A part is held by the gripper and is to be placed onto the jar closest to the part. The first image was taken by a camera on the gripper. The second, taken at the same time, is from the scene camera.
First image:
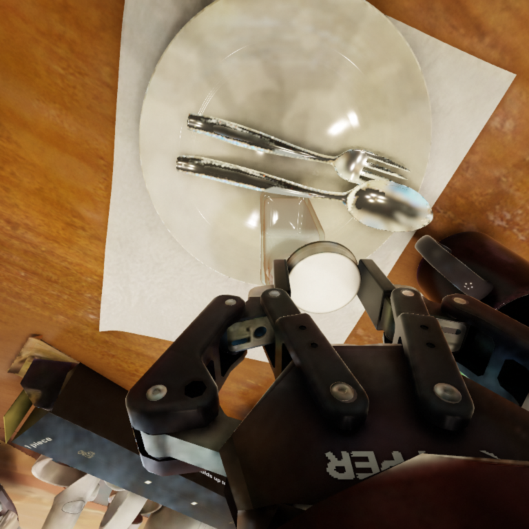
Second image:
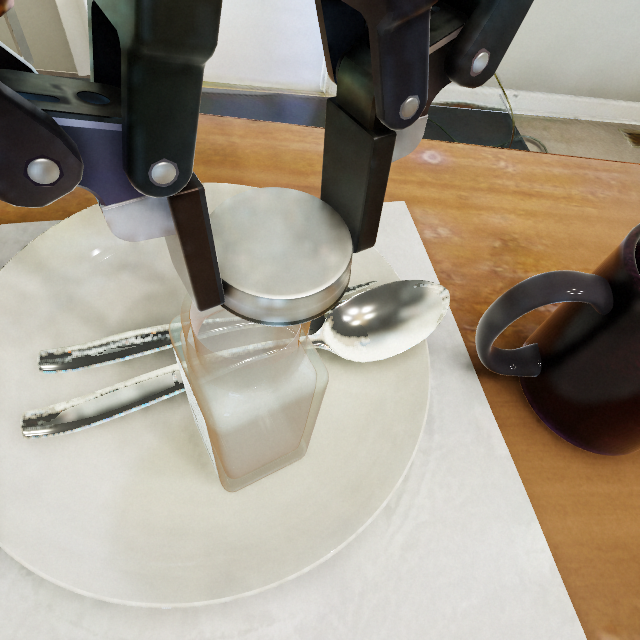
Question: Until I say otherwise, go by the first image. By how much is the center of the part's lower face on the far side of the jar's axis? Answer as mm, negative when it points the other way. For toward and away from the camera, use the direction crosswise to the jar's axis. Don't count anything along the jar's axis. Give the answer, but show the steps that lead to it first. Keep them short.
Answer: The first image: leading end at (319, 273), jar at (295, 278)
The second image: leading end at (277, 264), jar at (247, 310)
Let g be the gap along the axis, d the offset away from the first image's camera, and s the offset to the right in the first image
s ≈ 14.6 mm
In the first image it looks -0.1 mm out along the axis: 0.56 g + 0.82 d - 0.06 s = -0.1
In the second image it looks 13.4 mm out along the axis: 0.56 g - 0.64 d + 0.53 s = 13.4
Solving: g = 6.3 mm, d = -3.3 mm
Answer: -3.3
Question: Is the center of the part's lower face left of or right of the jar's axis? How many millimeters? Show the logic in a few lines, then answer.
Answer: Leading end at (319, 273), jar at (295, 278)
Gap along the axis ≈ 6.3 mm
Pushed straight on, it lands at (317, 268)
Its miss has a component of 24.3 px right
Scale that way ≈ 1.67 px/mm
Offset = 24.3 / 1.67 = 14.6 mm
Answer: right, 14.6 mm
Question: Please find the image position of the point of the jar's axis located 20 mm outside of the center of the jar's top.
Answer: (299, 298)
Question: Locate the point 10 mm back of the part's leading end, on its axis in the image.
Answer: (322, 283)
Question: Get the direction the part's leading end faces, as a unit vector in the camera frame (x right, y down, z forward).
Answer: [-0.01, -0.51, 0.86]
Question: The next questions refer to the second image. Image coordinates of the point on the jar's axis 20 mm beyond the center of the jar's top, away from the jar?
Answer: (245, 266)
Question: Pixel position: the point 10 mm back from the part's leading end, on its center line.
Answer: (278, 241)
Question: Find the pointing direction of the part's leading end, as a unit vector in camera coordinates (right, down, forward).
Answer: [-0.12, 0.54, 0.83]
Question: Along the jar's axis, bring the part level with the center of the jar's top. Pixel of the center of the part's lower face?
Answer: (276, 277)
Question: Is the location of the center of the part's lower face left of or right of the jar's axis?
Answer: right
